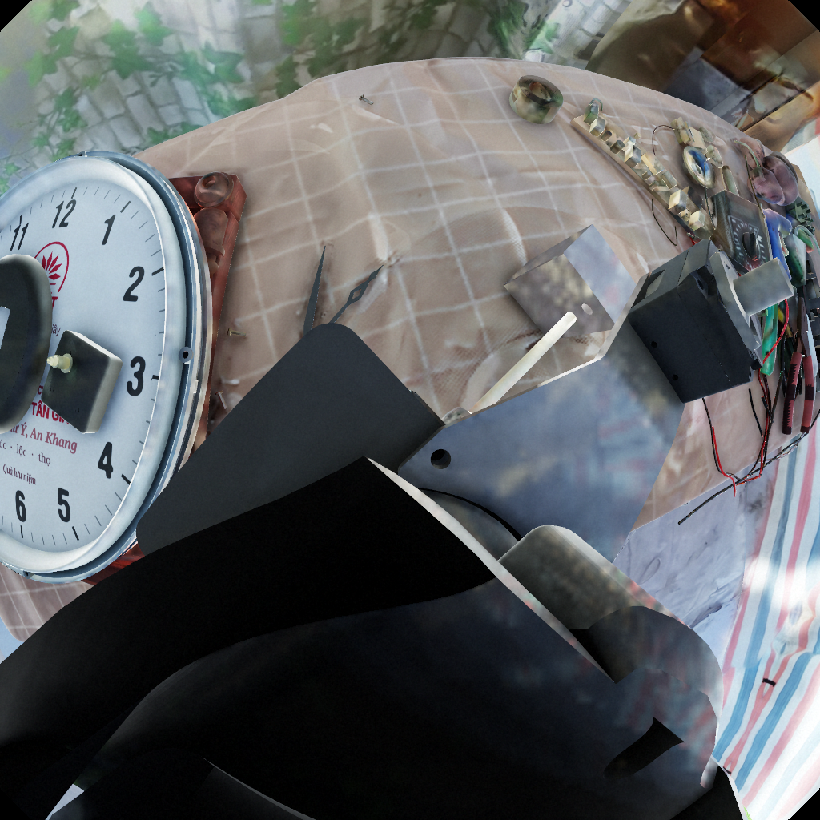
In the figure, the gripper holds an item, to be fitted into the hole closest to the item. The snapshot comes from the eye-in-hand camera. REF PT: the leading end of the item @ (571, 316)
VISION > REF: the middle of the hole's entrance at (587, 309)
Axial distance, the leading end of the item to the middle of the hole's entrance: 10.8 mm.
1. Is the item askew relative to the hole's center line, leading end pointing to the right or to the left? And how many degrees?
Left, 1°
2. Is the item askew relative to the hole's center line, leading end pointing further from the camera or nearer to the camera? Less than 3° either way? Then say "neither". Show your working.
If it were straight, the item would be seen about 58° from end-on
It's seen about 51° from end-on
Its back end leans 58 - 51 = 7° nearer to the camera, so its leading end points further from the camera
Final answer: Further
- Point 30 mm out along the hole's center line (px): (555, 344)
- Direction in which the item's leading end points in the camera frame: [0.70, -0.68, 0.21]
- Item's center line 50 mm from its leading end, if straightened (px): (512, 380)
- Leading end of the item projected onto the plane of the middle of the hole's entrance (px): (582, 304)
